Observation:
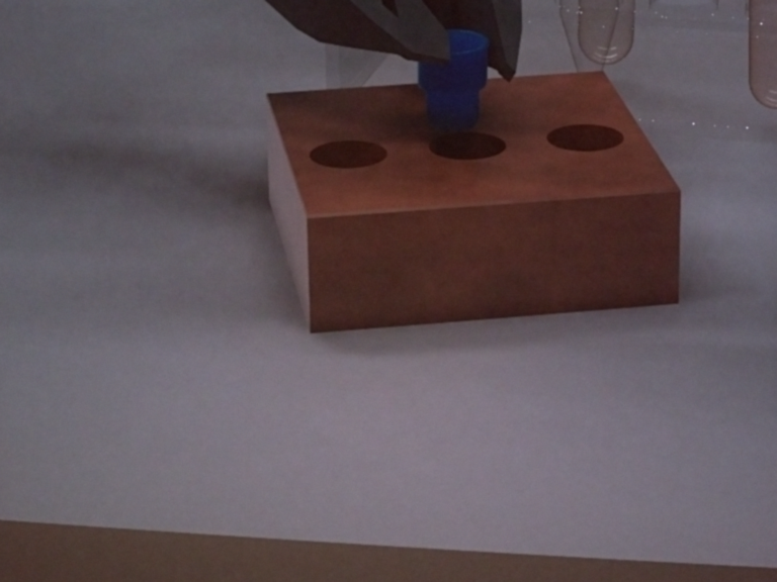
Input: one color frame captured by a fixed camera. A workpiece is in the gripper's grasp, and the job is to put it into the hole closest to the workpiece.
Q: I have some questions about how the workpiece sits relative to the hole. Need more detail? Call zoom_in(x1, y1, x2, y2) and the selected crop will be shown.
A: zoom_in(390, 10, 560, 180)
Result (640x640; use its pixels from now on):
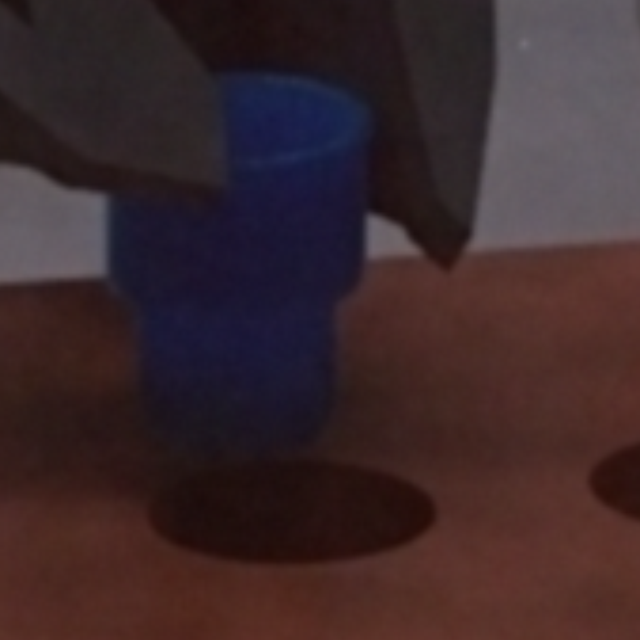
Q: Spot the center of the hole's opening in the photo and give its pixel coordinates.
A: [291, 512]
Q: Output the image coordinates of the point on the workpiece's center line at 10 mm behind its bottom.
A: [235, 272]
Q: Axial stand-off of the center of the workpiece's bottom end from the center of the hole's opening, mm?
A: 2.3 mm
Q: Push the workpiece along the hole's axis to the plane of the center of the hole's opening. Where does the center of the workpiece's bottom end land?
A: [237, 466]
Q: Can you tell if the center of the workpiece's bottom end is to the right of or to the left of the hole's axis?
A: left
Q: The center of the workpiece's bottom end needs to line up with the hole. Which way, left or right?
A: right
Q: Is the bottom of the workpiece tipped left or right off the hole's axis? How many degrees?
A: 0°
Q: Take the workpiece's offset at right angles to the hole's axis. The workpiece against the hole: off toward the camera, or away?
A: away
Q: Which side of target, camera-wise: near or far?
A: Far.
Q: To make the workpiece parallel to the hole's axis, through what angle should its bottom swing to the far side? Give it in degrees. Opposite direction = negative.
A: -1
